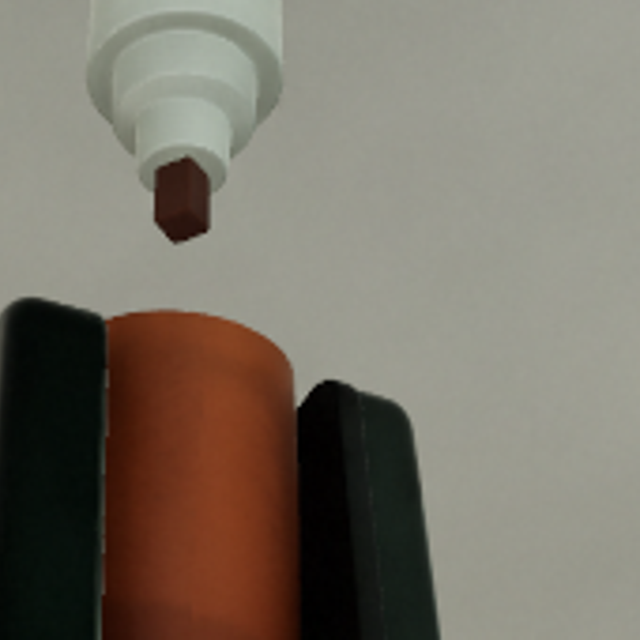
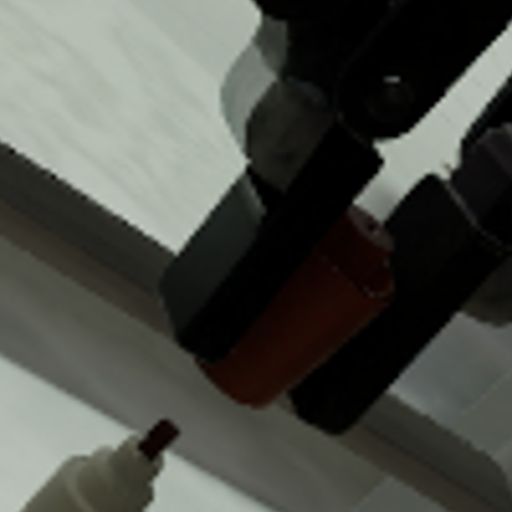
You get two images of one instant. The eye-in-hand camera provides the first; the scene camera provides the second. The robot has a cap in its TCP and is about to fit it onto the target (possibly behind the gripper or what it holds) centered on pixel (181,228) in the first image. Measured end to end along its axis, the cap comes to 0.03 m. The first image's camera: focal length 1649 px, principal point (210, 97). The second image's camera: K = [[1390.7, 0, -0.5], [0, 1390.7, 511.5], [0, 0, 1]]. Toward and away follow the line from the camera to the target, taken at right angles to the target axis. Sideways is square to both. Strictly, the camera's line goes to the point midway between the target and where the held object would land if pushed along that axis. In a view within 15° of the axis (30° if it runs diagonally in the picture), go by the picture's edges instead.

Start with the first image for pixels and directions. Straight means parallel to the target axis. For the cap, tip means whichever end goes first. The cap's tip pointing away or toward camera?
toward
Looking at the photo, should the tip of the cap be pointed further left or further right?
It should be pointed further left.
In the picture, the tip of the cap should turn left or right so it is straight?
left
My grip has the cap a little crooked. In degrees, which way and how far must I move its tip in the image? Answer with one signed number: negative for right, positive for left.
2.4°
